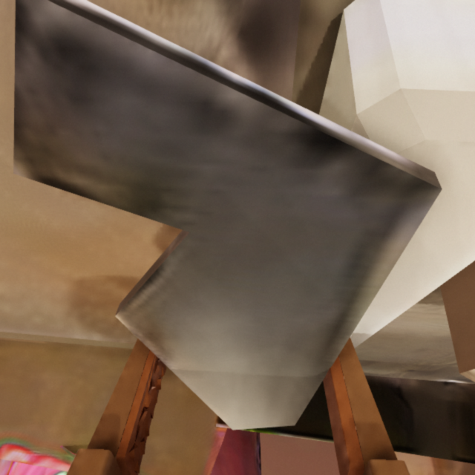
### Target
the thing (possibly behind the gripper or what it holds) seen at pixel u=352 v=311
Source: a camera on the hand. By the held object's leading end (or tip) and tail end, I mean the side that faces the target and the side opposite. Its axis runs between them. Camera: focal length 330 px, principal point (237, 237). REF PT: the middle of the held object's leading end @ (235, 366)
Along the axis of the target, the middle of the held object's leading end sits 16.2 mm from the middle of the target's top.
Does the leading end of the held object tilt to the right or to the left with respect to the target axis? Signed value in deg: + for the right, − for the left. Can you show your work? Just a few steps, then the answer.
Leading end at (235, 366)
10 mm back along its center line: (232, 401)
If it were straight, that would be at (232, 401)
The difference has a component of 0.9 px to the right
At about 3.31 px/mm, that's 0.9 / 3.31 = 0.3 mm
Its tail end leans asin(0.3 / 10) = 2° that way, so its leading end points to the left
Answer: -2

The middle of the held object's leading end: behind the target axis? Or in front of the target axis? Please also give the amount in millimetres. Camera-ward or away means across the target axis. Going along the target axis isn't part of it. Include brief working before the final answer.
Leading end at (235, 366), target at (352, 311)
Gap along the axis ≈ 16.2 mm
Pushed straight on, it lands at (240, 316)
Its miss has a component of 10.6 px away from the viewer
Scale that way ≈ 0.97 px/mm
Offset = 10.6 / 0.97 = 10.9 mm
Answer: 10.9 mm behind

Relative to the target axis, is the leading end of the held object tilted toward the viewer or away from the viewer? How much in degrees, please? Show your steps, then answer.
If it were straight, the held object would be seen about 82° from end-on
It's seen about 73° from end-on
Its tail end leans 82 - 73 = 9° toward the viewer, so its leading end points away from the viewer
Answer: 9° away

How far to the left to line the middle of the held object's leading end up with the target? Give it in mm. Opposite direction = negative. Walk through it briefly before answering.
Leading end at (235, 366), target at (352, 311)
Gap along the axis ≈ 16.2 mm
Pushed straight on, it lands at (240, 316)
Its miss has a component of 111.8 px to the left
Scale that way ≈ 3.2 px/mm
Offset = 111.8 / 3.2 = 34.9 mm
Answer: -34.9
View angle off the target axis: 72°
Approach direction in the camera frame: [0.09, -0.86, 0.50]
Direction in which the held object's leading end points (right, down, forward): [0.09, -0.78, 0.62]
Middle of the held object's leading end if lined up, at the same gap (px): (357, 369)
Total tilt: 9°
